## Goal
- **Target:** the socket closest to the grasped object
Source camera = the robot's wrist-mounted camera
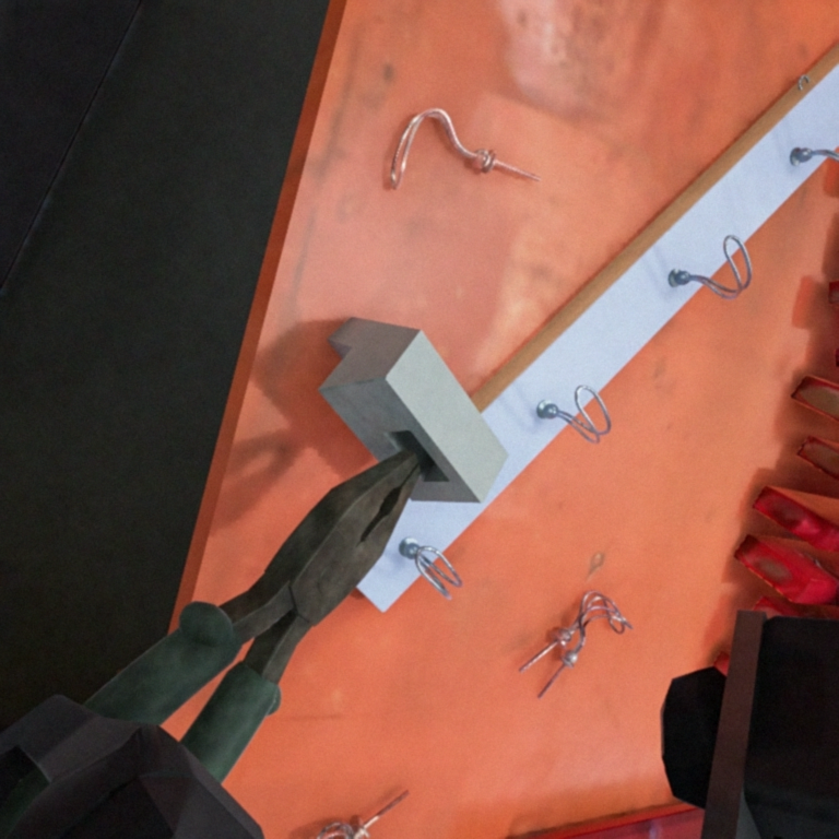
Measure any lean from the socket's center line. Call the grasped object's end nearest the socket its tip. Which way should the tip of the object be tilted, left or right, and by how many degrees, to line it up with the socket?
Left, 8 degrees
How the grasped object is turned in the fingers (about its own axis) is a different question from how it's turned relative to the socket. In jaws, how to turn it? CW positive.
-20°
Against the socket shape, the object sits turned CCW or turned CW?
CW
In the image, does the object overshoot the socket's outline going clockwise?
Yes.
